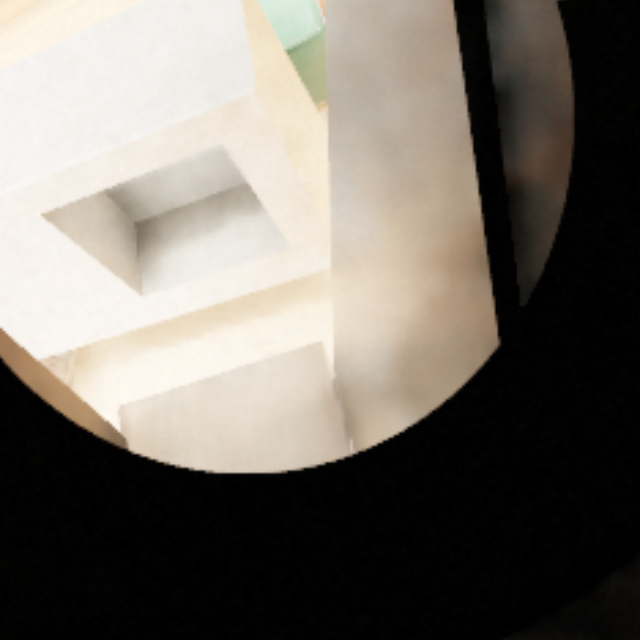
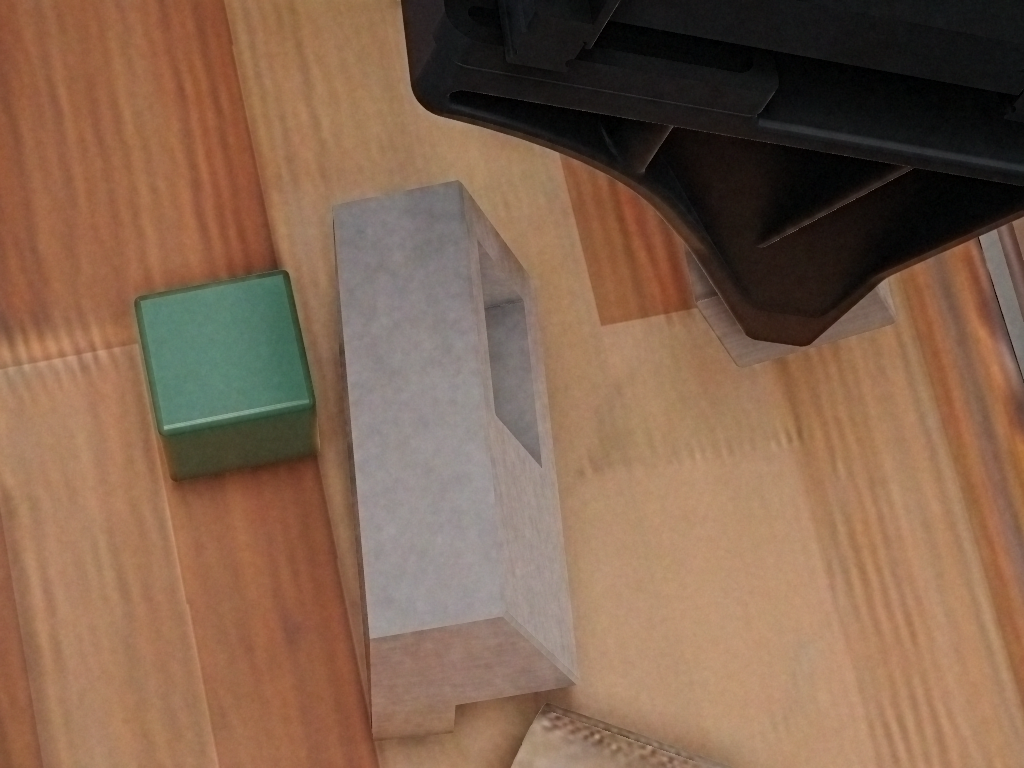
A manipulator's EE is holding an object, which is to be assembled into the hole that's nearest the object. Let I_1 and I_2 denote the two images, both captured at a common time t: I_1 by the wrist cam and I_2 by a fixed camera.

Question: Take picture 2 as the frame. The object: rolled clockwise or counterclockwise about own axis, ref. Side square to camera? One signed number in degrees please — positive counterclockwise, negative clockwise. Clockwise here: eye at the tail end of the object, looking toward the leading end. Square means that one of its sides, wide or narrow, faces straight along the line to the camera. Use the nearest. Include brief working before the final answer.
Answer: Across its leading end, its midline runs from (685, 189) to (716, 337)
Square to the camera, that would run from (675, 181) to (725, 344)
So it's rolled about 28° clockwise
So: -28
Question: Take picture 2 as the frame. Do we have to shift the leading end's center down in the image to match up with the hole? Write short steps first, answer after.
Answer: Leading end at (700, 262), hole at (510, 355)
Gap along the axis ≈ 36.0 mm
Pushed straight in, it lands at (501, 301)
Its miss has a component of 55.2 px up in the image
Scale that way ≈ 5.67 px/mm
Offset = 55.2 / 5.67 = 9.7 mm
So: yes
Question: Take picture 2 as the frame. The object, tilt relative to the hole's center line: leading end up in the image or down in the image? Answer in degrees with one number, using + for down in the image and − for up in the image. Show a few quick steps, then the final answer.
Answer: Leading end at (700, 262)
10 mm back along its center line: (755, 246)
If it were straight, that would be at (756, 252)
The difference has a component of 5.9 px up in the image
At about 5.77 px/mm, that's 5.9 / 5.77 = 1.0 mm
Its tail end leans asin(1.0 / 10) = 6° that way, so its leading end points down in the image
So: 6
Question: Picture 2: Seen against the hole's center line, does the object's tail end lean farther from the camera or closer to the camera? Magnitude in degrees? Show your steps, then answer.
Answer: If it were straight, the object would be seen about 82° from end-on
It's seen about 81° from end-on
Its tail end leans 82 - 81 = 1° closer to the camera, so its leading end points farther from the camera
So: closer, 1°
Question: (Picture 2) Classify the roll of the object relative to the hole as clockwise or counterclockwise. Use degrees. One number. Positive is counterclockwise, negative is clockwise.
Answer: -5
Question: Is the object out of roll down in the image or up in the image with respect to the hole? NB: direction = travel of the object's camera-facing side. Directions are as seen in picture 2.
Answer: up
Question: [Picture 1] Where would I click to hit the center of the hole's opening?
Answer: (175, 232)
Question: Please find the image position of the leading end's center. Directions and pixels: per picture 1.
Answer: (247, 407)
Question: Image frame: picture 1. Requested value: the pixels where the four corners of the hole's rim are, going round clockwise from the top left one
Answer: (39, 214), (222, 143), (291, 247), (142, 297)
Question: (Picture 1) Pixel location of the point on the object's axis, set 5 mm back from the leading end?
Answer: (254, 437)
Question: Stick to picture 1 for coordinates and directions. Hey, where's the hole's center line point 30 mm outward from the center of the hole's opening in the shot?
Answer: (194, 391)
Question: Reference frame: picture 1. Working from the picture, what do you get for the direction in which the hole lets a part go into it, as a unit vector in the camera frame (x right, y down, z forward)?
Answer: [-0.14, -0.95, 0.29]
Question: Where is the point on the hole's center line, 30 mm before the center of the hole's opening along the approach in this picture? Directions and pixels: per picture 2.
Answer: (675, 324)
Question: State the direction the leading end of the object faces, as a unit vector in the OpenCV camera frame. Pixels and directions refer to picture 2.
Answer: [-0.93, 0.28, 0.23]
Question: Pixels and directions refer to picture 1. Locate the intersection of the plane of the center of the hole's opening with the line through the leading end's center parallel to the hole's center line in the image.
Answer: (219, 207)
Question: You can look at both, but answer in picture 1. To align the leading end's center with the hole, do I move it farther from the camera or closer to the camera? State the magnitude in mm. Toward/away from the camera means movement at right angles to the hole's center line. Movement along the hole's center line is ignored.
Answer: farther, 5.7 mm
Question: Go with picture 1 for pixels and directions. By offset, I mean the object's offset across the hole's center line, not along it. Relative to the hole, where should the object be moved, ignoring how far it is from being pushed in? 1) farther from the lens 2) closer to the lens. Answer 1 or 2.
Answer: 1
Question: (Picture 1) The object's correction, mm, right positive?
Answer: -8.0 mm
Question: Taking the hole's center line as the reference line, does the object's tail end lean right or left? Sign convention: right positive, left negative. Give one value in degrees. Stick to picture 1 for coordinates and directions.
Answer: 3
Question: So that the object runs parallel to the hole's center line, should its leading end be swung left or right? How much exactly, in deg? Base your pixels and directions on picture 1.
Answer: right, 3°
